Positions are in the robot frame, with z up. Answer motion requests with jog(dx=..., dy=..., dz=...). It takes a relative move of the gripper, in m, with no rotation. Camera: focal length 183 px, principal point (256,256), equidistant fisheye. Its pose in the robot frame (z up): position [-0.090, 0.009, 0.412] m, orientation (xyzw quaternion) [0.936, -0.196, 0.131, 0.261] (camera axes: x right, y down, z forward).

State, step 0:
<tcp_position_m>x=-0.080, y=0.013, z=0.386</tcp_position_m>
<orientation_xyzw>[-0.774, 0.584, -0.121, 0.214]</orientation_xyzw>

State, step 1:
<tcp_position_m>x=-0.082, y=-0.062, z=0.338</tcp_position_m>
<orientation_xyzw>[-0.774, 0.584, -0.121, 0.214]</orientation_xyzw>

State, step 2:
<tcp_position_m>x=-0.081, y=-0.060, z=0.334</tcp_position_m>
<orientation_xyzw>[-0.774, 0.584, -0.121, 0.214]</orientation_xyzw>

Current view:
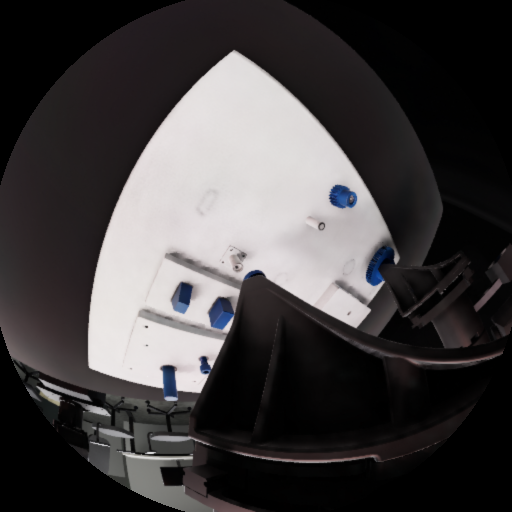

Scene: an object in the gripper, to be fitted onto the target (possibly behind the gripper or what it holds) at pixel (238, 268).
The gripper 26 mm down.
jog(dx=0.000, dy=0.000, dz=-0.026)
